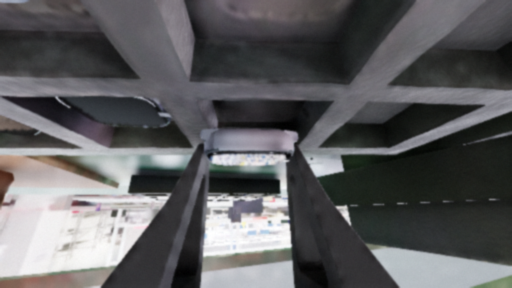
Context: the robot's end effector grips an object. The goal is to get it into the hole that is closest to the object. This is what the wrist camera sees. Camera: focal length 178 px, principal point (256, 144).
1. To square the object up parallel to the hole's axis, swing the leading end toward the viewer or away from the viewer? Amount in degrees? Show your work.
If it were straight, the object would be seen about 67° from end-on
It's seen about 71° from end-on
Its back end leans 71 - 67 = 4° away from the viewer, so its leading end points toward the viewer
Final answer: Away, 4°

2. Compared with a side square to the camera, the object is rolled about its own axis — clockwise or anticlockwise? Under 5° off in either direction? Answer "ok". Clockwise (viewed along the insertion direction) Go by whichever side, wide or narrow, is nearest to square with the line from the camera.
Clockwise

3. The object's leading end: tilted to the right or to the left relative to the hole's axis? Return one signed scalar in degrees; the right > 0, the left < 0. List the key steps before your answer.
Leading end at (248, 135)
10 mm back along its center line: (248, 153)
If it were straight, that would be at (248, 152)
The difference has a component of 0.0 px to the left
At about 1.82 px/mm, that's 0.0 / 1.82 = 0.0 mm
Its back end leans asin(0.0 / 10) = 0° that way
Final answer: 0
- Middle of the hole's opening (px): (260, 130)
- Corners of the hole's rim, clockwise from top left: (193, 98), (335, 100), (297, 147), (216, 148)
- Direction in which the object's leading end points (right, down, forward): [-0.02, -0.96, 0.27]
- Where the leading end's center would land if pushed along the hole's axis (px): (248, 130)
